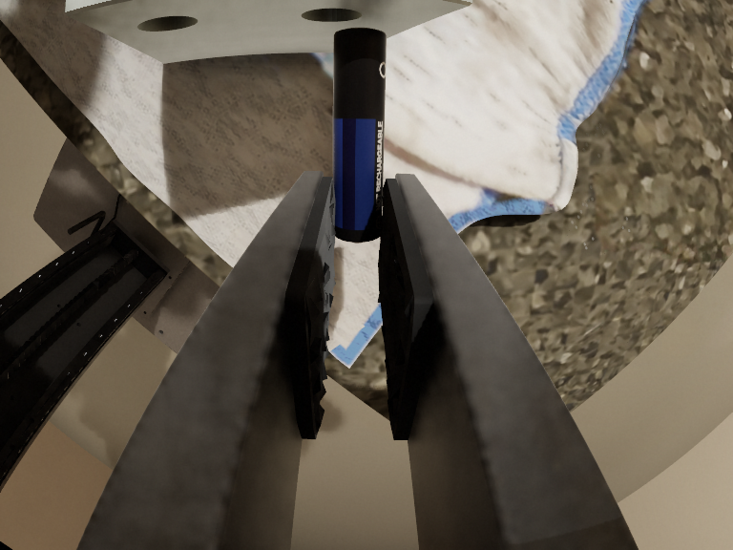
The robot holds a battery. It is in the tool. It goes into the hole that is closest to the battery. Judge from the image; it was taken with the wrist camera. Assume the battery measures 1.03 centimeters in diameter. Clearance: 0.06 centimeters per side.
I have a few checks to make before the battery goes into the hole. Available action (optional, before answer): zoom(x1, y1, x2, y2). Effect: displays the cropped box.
zoom(250, 0, 490, 240)
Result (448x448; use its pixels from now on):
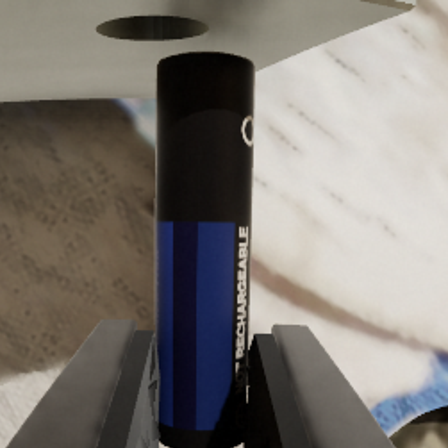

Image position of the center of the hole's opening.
[152, 28]

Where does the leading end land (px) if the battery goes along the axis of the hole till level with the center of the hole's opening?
[206, 34]

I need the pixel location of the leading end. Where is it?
[206, 58]

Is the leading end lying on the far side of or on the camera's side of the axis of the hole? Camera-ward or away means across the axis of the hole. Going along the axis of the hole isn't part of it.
Far side

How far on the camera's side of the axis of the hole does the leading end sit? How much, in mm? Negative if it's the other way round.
-3

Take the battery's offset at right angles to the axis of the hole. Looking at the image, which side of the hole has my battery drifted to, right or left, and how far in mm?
Right, 6 mm

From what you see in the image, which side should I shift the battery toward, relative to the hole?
The left

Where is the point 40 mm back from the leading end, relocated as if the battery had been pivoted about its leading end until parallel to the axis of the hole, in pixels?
[202, 414]

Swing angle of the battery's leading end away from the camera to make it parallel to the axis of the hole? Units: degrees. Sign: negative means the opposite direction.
-1

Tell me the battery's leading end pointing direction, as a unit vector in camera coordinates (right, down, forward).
[0.02, -0.91, -0.42]

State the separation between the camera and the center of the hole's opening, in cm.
7.7 cm

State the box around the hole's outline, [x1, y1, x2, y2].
[95, 15, 208, 40]

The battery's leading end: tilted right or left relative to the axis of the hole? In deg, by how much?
0°
